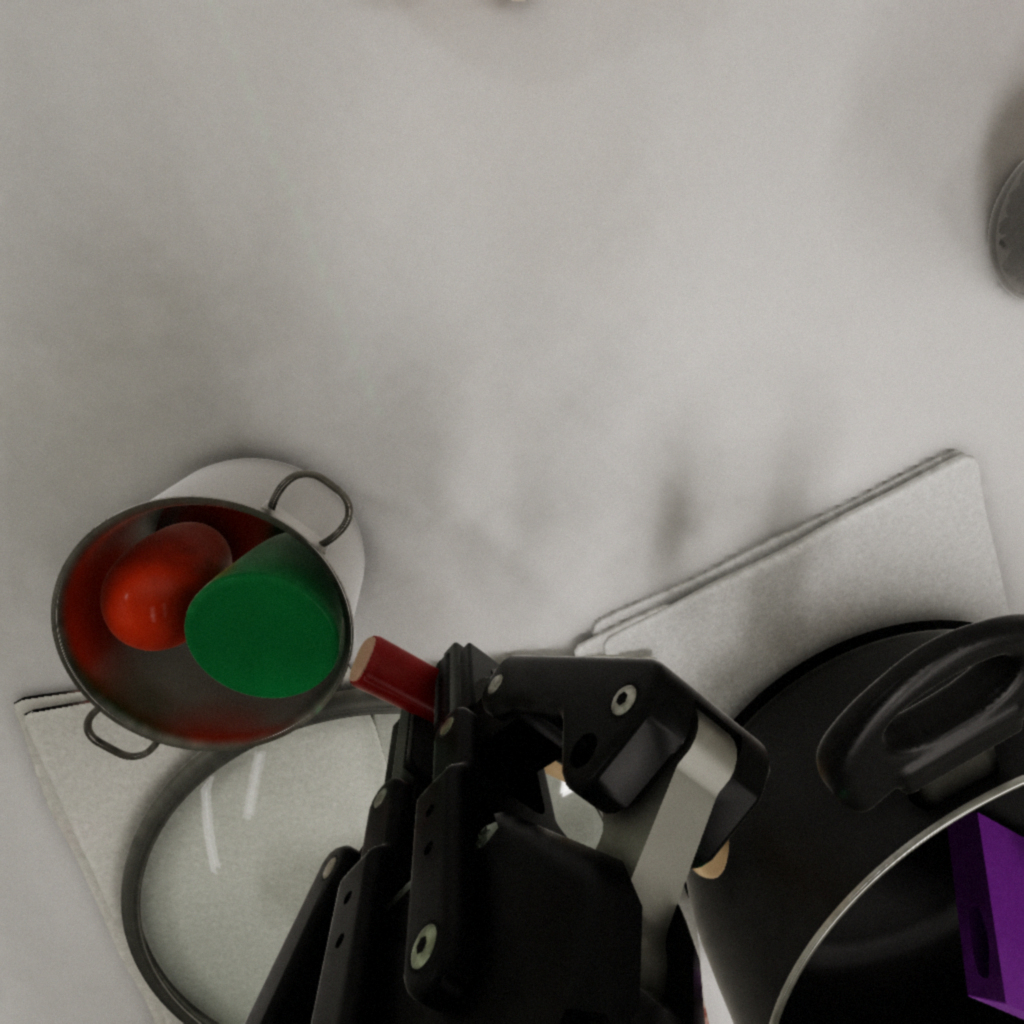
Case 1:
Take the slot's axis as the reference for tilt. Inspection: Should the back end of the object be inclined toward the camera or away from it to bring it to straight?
The back end should be inclined 13° away from the camera.
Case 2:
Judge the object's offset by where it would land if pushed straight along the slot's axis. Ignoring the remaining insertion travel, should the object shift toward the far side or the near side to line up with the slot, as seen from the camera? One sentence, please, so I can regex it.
It should shift toward the near side.
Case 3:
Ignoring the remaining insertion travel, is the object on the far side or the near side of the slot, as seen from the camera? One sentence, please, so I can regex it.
It is on the far side.
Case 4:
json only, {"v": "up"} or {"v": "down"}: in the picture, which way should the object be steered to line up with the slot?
{"v": "up"}
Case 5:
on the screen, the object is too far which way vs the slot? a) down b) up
a
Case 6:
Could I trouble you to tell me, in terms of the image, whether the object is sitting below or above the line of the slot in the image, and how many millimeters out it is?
Below, 9 mm
